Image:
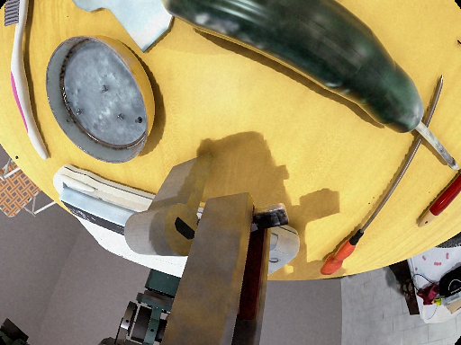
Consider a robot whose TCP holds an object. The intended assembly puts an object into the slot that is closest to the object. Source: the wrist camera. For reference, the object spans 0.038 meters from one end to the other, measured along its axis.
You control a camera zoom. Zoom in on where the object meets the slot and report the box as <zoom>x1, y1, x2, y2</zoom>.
<zoom>160, 160, 320, 320</zoom>
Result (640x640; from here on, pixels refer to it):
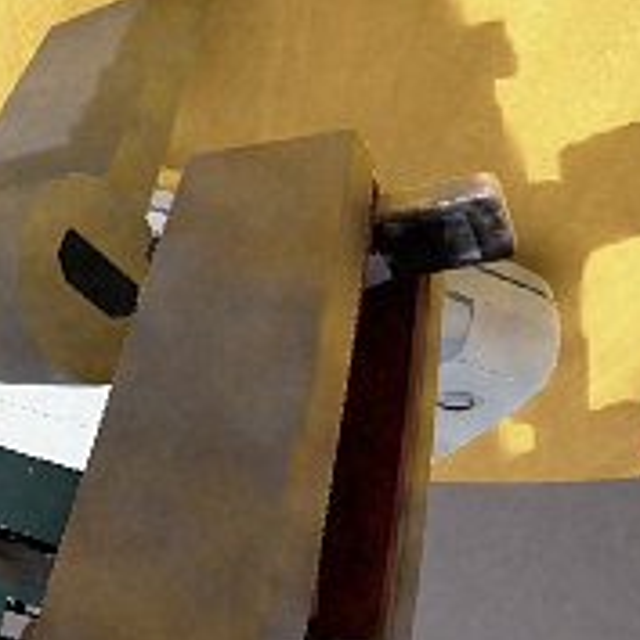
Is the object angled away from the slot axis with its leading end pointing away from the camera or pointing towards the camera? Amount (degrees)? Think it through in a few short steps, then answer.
Leading end at (169,274)
30 mm back along its center line: (433,233)
If it were straight, that would be at (425,236)
The difference has a component of 9.4 px away from the camera
At about 3.51 px/mm, that's 9.4 / 3.51 = 2.7 mm
Its rear end leans asin(2.7 / 30) = 5° that way, so its leading end points towards the camera
Final answer: towards, 5°
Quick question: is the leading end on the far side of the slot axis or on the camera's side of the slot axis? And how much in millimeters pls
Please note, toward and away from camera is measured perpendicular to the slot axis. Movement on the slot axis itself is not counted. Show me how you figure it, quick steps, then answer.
Leading end at (169,274), slot at (98,279)
Gap along the axis ≈ 6.7 mm
Pushed straight in, it lands at (124,279)
Its miss has a component of 25.4 px away from the camera
Scale that way ≈ 5.9 px/mm
Offset = 25.4 / 5.9 = 4.3 mm
Final answer: far side, 4.3 mm
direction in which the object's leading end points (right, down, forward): [-0.90, 0.25, 0.37]
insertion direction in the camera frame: [-0.86, 0.25, 0.45]
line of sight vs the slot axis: 47°
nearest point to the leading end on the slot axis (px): (143,274)
